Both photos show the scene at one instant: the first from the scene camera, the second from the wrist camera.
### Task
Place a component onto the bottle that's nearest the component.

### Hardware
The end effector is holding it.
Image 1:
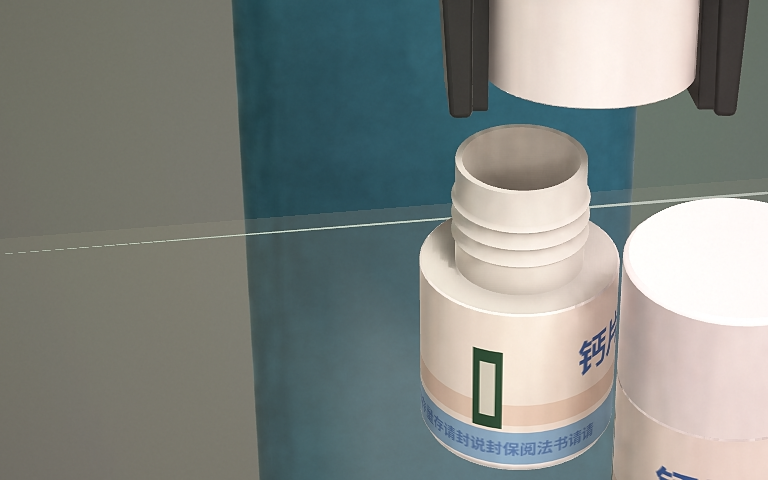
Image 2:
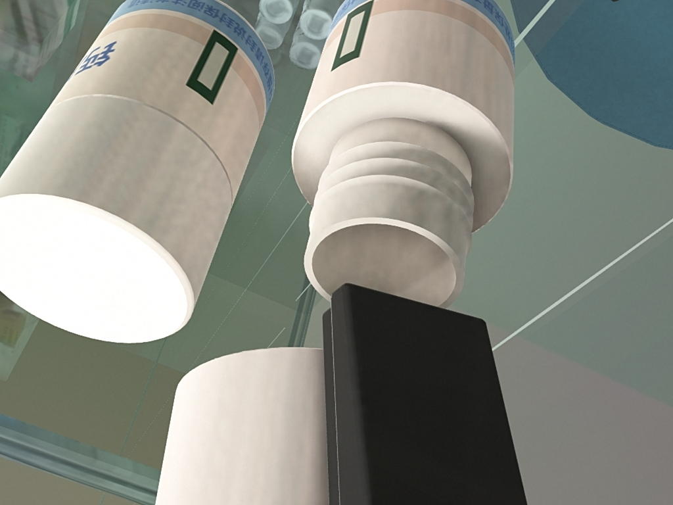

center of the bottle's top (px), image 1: (521, 158)

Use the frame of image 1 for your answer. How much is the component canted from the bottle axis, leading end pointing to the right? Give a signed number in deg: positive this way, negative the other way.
0
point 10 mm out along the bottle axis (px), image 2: (374, 323)
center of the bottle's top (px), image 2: (382, 273)
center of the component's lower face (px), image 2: (308, 407)
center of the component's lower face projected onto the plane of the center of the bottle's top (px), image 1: (585, 162)

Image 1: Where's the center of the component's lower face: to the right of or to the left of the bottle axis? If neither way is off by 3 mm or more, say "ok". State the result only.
right
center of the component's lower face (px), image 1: (588, 70)
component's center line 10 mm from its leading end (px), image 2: (304, 471)
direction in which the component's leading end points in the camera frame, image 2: [0.04, -0.82, 0.57]

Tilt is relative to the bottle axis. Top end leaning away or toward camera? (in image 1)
away
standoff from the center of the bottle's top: 20.7 mm
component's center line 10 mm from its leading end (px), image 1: (590, 20)
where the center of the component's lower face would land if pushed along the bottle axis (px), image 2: (331, 300)
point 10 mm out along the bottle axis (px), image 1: (522, 114)

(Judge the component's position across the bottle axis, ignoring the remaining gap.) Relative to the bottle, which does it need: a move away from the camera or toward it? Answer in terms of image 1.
away
